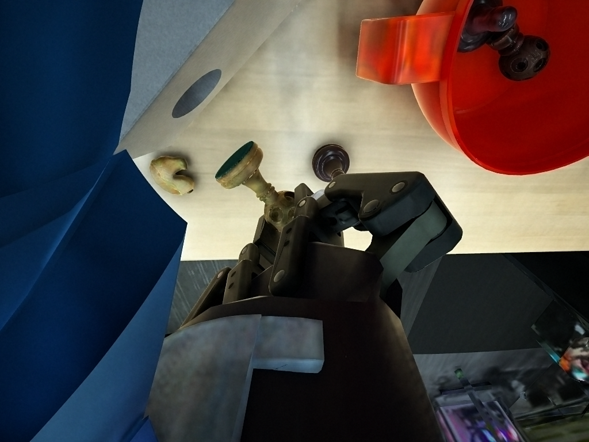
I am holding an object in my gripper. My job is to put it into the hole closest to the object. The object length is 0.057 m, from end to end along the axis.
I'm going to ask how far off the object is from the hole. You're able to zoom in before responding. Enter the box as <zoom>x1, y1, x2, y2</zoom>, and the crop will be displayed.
<zoom>90, 0, 370, 280</zoom>
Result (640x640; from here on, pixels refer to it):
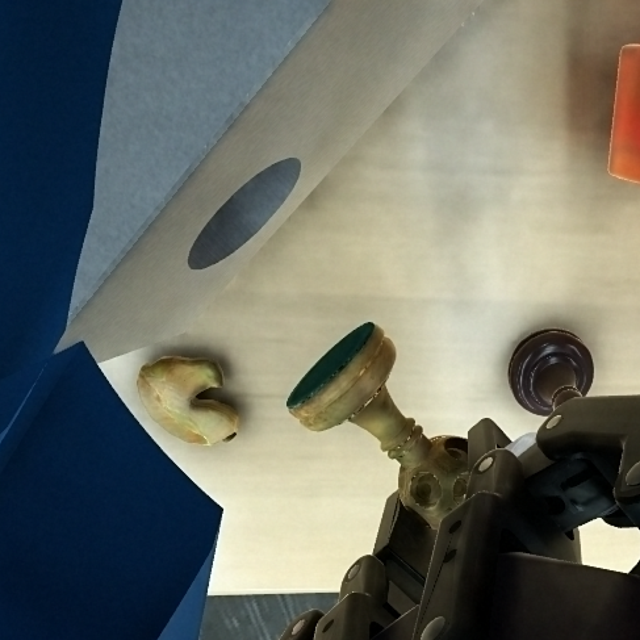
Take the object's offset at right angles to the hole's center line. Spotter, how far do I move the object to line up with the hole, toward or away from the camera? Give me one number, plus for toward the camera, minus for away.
+10 mm
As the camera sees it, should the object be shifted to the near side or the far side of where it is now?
the near side
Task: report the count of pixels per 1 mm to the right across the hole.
4.5
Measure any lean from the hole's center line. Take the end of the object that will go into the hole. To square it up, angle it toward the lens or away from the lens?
Away from the lens
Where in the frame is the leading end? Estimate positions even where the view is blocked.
(328, 362)
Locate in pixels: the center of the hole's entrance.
(246, 215)
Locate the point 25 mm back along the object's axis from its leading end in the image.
(395, 433)
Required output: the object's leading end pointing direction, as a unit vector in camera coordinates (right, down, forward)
[-0.63, -0.65, -0.43]
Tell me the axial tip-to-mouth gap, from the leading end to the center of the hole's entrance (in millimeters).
34
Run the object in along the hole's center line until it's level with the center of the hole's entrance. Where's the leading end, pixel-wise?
(223, 253)
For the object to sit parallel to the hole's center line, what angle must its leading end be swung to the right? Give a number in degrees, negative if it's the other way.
0
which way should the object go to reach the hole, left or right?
right
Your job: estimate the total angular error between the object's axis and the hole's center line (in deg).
11
